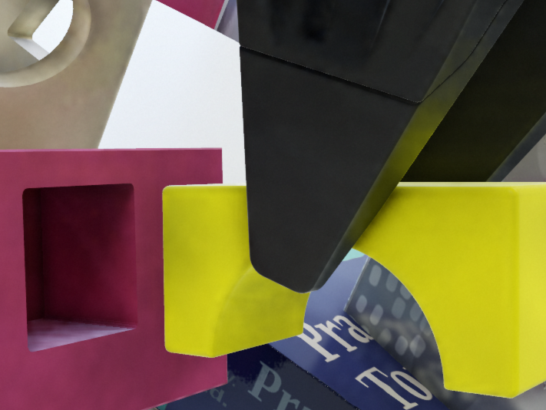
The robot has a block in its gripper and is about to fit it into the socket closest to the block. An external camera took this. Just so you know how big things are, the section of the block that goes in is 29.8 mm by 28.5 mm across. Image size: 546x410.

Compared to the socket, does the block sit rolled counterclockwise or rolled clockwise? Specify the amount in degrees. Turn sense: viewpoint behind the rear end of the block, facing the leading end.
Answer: clockwise, 1°
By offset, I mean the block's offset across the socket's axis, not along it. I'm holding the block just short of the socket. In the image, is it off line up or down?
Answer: up
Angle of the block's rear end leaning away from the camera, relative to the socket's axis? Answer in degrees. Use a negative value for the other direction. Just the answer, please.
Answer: 0
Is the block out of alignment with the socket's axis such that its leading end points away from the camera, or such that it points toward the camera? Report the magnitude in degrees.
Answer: 0°
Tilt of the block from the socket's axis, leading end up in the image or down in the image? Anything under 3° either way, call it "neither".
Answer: neither
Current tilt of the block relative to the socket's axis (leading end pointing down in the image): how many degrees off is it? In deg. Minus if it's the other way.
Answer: -1
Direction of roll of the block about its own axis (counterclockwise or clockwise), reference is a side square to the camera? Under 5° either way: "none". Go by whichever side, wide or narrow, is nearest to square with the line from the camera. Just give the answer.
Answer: counterclockwise
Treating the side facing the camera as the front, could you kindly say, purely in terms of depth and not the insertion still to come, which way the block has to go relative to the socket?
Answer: Toward the front
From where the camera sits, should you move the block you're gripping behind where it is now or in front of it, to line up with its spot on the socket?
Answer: In front
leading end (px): (212, 262)
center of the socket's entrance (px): (83, 263)
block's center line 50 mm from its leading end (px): (484, 280)
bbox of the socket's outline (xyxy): [22, 182, 137, 353]
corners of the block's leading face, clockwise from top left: (159, 185), (257, 182), (258, 329), (161, 352)
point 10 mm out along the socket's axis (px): (122, 265)
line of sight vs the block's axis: 54°
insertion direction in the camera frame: [-0.78, -0.01, 0.63]
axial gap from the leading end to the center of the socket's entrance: 26.9 mm
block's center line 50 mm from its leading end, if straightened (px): (485, 276)
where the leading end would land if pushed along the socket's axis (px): (101, 256)
